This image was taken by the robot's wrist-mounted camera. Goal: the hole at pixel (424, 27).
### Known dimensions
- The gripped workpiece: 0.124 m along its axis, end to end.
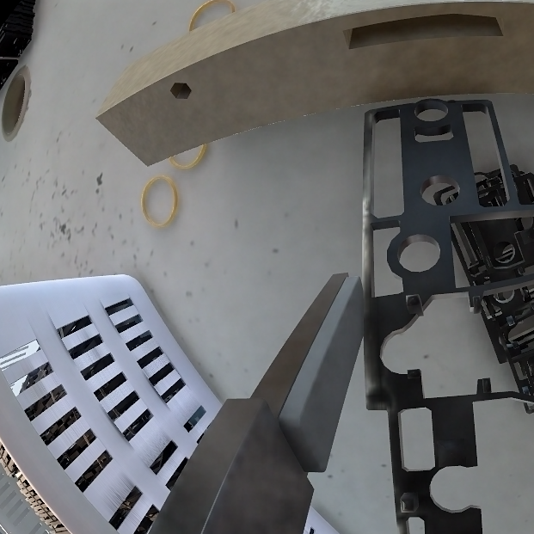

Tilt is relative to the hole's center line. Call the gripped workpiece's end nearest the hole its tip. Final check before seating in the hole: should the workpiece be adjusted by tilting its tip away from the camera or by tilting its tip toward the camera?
It should be adjusted by tilting its tip 2° toward the camera.
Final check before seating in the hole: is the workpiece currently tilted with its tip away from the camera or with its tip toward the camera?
It is tilted with its tip 2° away from the camera.
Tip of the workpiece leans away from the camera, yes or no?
Yes
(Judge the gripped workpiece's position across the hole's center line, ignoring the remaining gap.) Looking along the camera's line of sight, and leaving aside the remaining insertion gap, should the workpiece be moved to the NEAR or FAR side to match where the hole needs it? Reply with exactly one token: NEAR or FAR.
NEAR
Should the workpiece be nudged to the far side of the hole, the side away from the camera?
No
